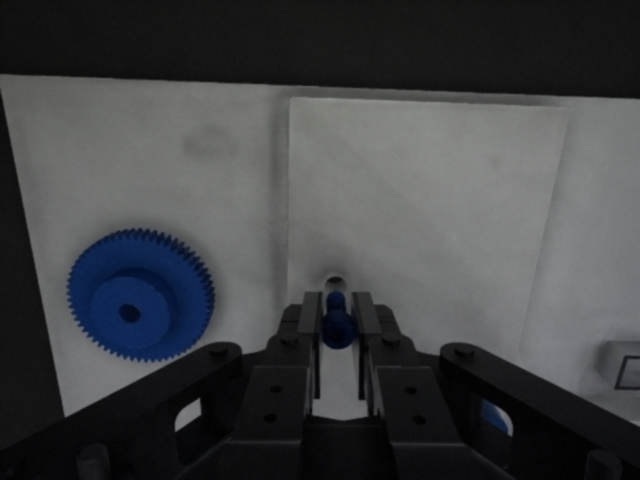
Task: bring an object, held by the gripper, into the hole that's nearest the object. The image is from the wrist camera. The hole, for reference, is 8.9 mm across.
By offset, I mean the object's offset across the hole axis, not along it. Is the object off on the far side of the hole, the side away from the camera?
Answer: Yes
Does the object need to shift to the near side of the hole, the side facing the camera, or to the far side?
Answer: near
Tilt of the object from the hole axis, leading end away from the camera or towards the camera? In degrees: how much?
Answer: 2° towards
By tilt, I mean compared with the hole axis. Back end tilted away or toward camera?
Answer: away
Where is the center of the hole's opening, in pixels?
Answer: (335, 286)
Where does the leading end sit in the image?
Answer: (335, 299)
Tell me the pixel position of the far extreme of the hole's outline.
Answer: (336, 296)
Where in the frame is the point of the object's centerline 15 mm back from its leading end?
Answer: (336, 318)
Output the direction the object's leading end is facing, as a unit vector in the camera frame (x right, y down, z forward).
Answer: [0.00, -0.35, 0.94]
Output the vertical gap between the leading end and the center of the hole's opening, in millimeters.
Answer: 4.3
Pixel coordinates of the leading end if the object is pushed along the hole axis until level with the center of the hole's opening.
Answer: (335, 294)
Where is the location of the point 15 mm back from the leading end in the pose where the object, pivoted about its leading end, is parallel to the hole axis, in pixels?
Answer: (337, 317)
